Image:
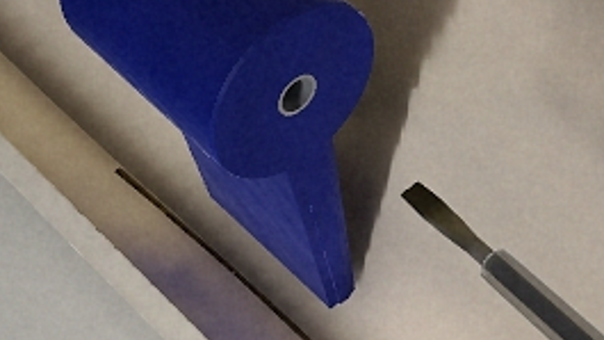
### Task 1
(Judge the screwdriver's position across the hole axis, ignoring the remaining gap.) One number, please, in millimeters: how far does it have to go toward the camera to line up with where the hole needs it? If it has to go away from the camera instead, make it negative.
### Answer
-7.0 mm
